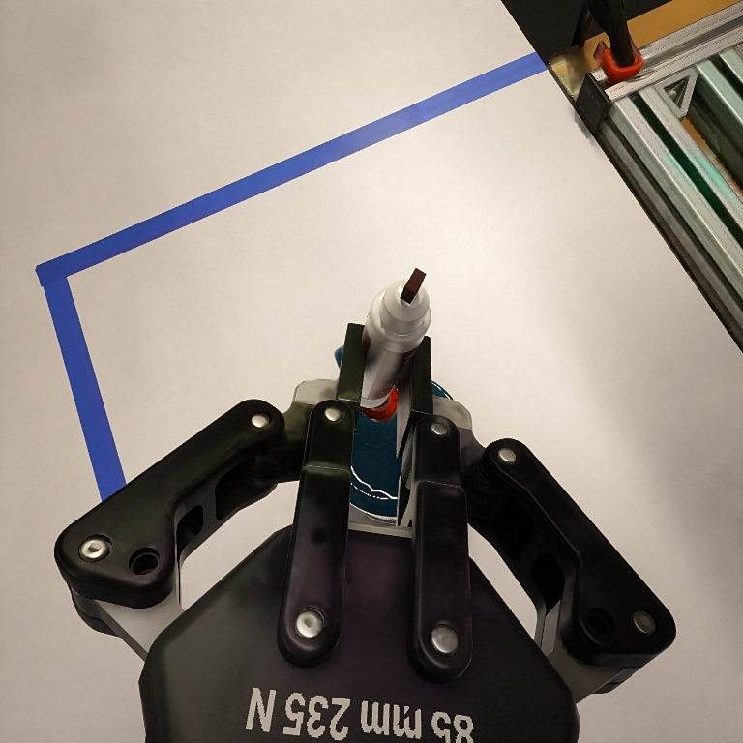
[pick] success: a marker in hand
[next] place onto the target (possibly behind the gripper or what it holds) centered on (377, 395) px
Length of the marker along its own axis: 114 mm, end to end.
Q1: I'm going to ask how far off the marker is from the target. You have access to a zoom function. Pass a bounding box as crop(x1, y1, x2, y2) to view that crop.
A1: crop(330, 340, 430, 440)
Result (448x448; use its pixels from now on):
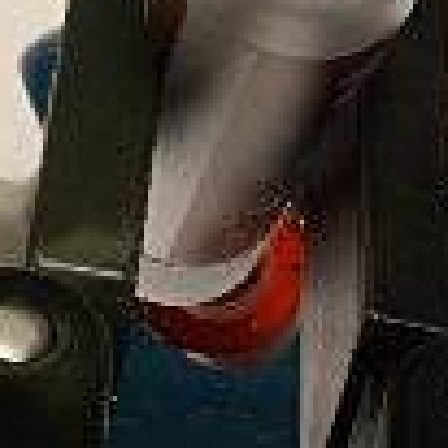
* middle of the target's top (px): (212, 249)
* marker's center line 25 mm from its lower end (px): (204, 149)
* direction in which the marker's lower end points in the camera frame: [-0.10, 0.25, 0.96]
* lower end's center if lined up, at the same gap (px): (209, 245)
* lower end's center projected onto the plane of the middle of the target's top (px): (178, 219)
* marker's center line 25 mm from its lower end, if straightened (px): (145, 145)
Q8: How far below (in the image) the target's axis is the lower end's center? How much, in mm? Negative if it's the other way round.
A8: -3.2
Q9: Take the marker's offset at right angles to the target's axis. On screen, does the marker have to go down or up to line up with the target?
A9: Down
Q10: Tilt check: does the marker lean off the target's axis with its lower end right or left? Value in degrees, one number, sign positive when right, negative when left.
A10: -12
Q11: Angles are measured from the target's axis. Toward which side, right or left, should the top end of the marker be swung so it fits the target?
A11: left
